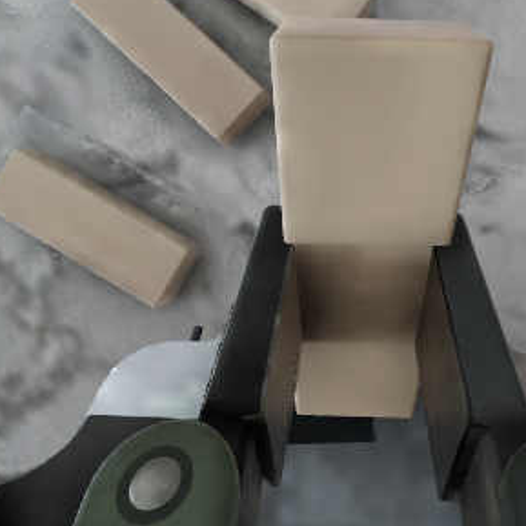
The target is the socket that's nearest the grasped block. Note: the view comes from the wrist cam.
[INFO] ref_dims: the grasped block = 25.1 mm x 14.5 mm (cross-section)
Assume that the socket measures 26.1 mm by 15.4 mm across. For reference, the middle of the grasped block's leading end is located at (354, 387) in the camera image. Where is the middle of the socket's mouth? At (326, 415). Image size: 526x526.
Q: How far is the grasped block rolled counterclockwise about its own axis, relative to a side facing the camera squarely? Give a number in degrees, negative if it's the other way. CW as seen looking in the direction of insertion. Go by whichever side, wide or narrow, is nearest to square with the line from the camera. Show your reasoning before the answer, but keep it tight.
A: Across its leading end, its midline runs from (299, 386) to (409, 389)
Square to the camera, that would run from (299, 382) to (409, 392)
So it's rolled about 4° counterclockwise
Answer: 4

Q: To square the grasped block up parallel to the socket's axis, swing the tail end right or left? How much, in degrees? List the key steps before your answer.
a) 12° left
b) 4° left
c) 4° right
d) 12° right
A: Leading end at (354, 387)
50 mm back along its center line: (366, 201)
If it were straight, that would be at (345, 191)
The difference has a component of 19.3 px right
At about 6.14 px/mm, that's 19.3 / 6.14 = 3.1 mm
Its tail end leans asin(3.1 / 50) = 4° that way, so its leading end points left
Answer: b

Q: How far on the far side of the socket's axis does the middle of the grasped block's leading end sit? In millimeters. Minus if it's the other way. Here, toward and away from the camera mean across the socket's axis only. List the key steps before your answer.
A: Leading end at (354, 387), socket at (326, 415)
Gap along the axis ≈ 19.0 mm
Pushed straight in, it lands at (356, 436)
Its miss has a component of 24.1 px to the near side
Scale that way ≈ 3.63 px/mm
Offset = 24.1 / 3.63 = 6.6 mm
Answer: -6.6

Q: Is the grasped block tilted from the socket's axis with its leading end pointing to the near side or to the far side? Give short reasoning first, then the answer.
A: Leading end at (354, 387)
50 mm back along its center line: (366, 201)
If it were straight, that would be at (345, 191)
The difference has a component of 10.0 px to the near side
At about 2.87 px/mm, that's 10.0 / 2.87 = 3.5 mm
Its tail end leans asin(3.5 / 50) = 4° that way, so its leading end points to the far side
Answer: Far side
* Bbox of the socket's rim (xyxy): [273, 388, 377, 444]
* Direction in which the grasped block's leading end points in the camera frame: [-0.02, 0.82, 0.57]
